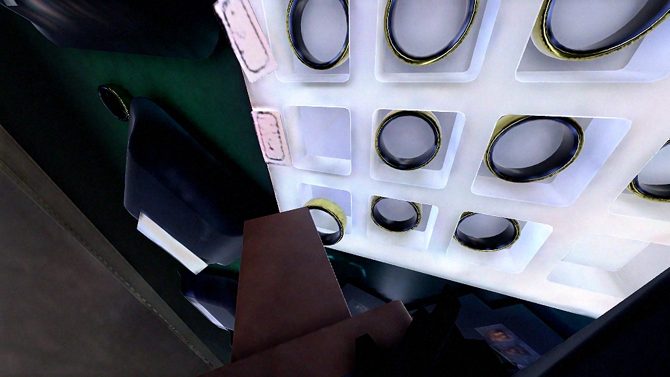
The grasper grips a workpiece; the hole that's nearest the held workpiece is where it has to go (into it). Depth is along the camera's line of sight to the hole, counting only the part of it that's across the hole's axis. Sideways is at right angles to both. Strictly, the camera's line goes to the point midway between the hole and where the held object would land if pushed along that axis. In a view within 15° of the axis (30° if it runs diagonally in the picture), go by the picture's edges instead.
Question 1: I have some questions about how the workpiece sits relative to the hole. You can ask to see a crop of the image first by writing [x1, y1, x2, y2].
[270, 160, 390, 280]
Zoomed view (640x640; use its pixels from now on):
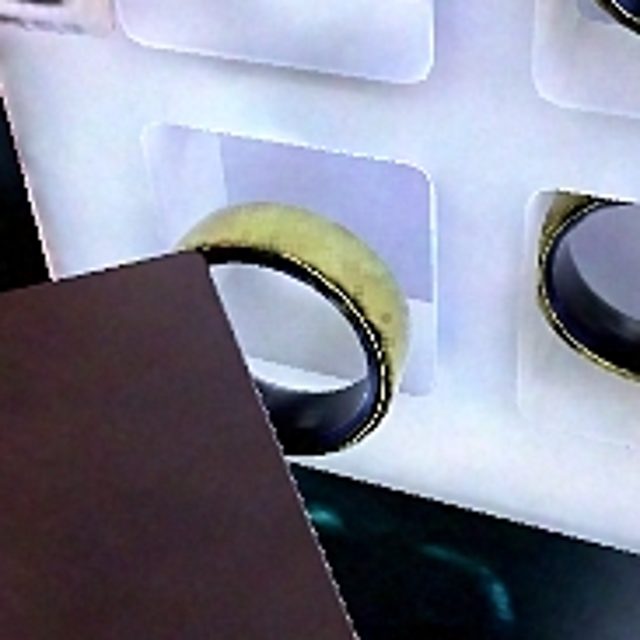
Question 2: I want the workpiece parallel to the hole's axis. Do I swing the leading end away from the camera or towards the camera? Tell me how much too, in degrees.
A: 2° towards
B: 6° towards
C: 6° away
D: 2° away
B
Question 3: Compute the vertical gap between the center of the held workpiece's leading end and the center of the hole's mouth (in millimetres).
4.3 mm
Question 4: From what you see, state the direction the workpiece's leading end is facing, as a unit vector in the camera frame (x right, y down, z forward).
[0.30, -0.49, 0.82]
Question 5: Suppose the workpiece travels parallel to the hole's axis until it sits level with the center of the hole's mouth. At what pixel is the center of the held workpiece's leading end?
[307, 277]
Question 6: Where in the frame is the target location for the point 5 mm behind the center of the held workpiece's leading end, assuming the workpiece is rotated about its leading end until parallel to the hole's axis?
[267, 344]
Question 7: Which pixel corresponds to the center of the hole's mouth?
[292, 264]
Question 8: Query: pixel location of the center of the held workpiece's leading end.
[289, 307]
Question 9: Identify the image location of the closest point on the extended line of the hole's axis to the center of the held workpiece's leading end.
[273, 293]
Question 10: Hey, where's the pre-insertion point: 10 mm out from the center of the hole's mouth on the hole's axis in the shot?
[247, 336]
